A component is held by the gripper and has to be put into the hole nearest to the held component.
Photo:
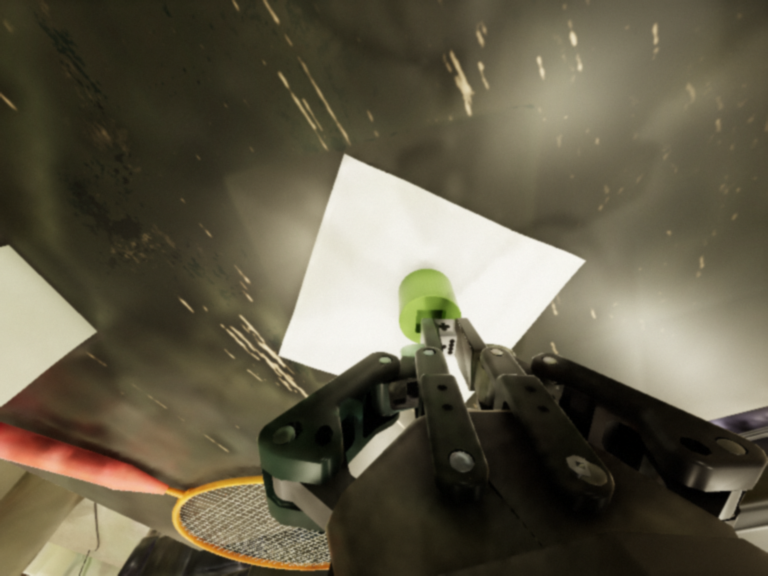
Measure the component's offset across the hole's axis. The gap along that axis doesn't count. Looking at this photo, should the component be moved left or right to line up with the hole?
It should be moved left.
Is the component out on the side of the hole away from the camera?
Yes
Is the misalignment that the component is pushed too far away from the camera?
Yes
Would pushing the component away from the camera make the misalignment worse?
Yes
